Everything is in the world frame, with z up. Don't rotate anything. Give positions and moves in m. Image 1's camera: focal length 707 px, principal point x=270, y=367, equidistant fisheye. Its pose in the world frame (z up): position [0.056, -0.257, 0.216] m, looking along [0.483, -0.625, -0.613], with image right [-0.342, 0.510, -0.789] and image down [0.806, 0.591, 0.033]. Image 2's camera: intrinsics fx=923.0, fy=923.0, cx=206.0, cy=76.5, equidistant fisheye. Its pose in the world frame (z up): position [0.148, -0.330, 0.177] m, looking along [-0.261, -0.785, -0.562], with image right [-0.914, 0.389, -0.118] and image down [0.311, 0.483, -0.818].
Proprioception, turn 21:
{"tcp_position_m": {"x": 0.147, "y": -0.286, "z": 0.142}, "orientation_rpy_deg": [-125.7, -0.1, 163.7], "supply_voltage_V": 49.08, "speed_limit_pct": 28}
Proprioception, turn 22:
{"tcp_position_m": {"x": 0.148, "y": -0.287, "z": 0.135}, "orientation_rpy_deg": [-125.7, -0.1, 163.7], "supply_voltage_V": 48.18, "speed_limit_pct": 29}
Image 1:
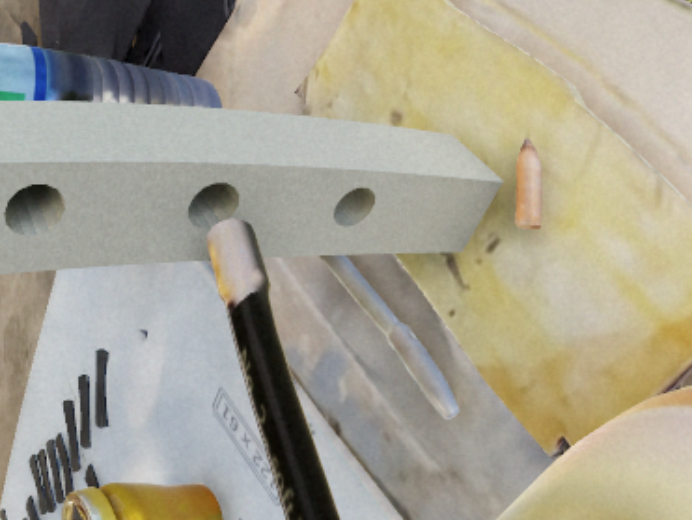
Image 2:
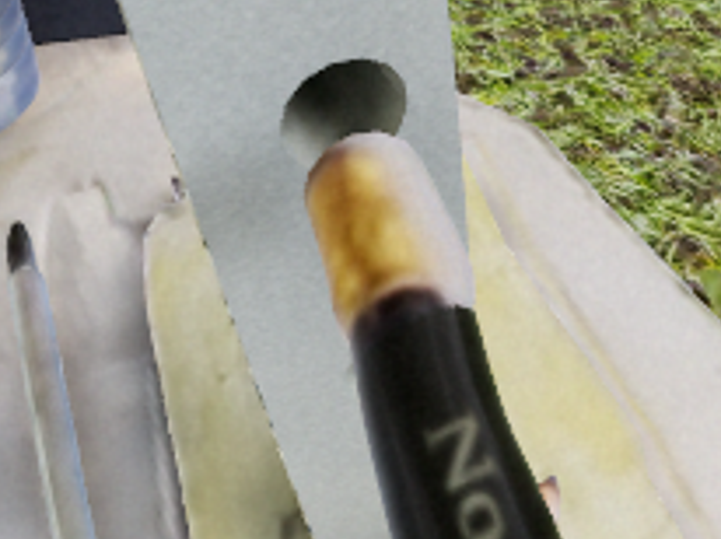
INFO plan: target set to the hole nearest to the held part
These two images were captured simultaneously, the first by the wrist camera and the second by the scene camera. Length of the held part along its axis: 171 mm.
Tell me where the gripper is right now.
{"x": 0.148, "y": -0.287, "z": 0.135}
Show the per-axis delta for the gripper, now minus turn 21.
{"x": 0.001, "y": -0.001, "z": -0.007}
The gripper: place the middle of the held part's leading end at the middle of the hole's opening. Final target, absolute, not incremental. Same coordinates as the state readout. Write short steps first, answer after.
Now at {"x": 0.148, "y": -0.287, "z": 0.135}
Move by {"x": -0.003, "y": -0.009, "z": 0.001}
x: 0.148 - 0.003 = 0.145
y: -0.287 - 0.009 = -0.296
z: 0.135 + 0.001 = 0.136
So: {"x": 0.145, "y": -0.296, "z": 0.136}
